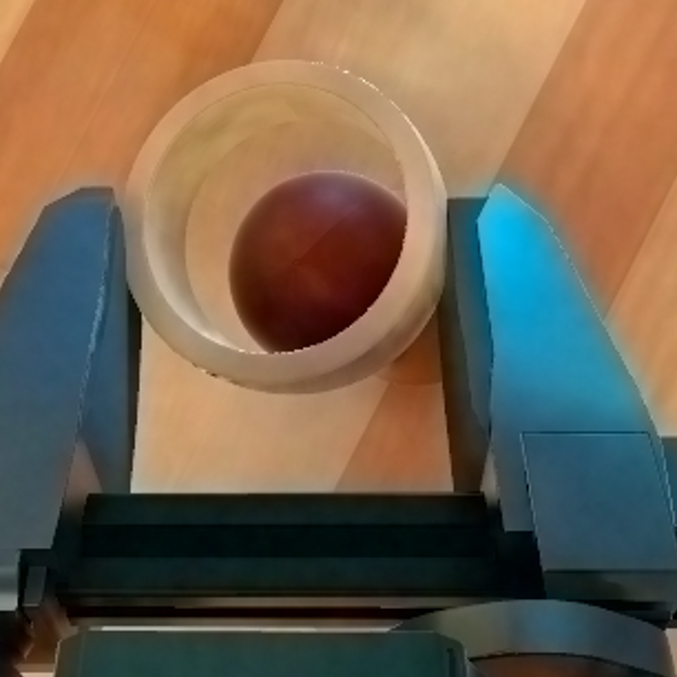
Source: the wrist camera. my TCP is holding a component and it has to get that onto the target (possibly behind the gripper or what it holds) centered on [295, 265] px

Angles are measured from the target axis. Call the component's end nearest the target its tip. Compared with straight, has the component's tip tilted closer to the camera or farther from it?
Farther from the camera.
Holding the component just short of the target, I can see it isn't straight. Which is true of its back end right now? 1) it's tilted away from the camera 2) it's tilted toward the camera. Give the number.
2
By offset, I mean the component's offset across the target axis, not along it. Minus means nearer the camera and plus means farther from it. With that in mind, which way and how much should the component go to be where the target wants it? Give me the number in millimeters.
+1.4 mm
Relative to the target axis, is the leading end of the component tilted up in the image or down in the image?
Down
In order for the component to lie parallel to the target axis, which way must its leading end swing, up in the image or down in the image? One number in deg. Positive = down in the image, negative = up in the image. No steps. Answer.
-8
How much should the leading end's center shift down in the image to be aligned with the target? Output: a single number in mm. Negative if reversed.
3.8
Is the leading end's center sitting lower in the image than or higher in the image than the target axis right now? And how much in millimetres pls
Higher, 3.8 mm
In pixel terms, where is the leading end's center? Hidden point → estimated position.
(301, 238)
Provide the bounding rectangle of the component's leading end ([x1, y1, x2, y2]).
[161, 95, 452, 394]
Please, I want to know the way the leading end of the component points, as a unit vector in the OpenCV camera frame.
[0.28, 0.35, 0.90]
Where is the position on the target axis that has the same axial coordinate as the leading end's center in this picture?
(286, 263)
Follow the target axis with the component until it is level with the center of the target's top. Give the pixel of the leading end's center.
(310, 240)
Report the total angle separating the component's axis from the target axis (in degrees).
8°
